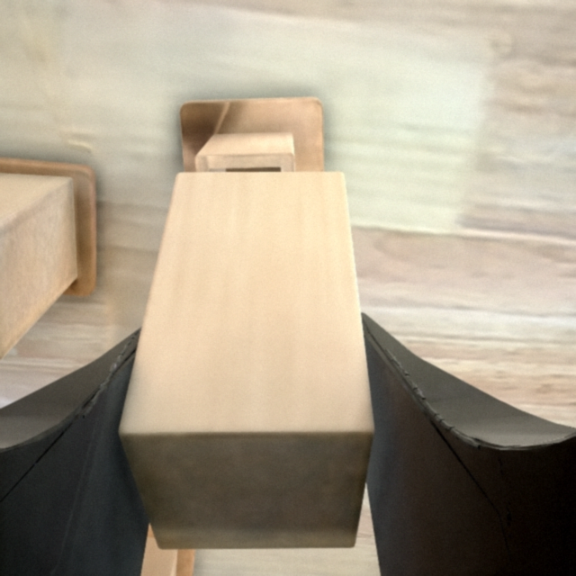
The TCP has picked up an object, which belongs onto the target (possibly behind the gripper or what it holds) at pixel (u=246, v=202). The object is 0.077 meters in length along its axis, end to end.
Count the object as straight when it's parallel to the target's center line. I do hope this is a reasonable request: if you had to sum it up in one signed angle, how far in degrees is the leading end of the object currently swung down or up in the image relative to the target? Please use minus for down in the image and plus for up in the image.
+22°
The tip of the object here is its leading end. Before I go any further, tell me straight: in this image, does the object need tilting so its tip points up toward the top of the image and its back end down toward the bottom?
No
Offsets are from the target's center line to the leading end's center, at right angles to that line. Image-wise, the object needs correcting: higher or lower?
Higher
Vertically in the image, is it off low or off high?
Low
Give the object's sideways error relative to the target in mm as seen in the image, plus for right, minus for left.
+6.4 mm
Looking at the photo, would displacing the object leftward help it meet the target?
Yes
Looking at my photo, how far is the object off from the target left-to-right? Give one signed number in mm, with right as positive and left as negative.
+6.4 mm
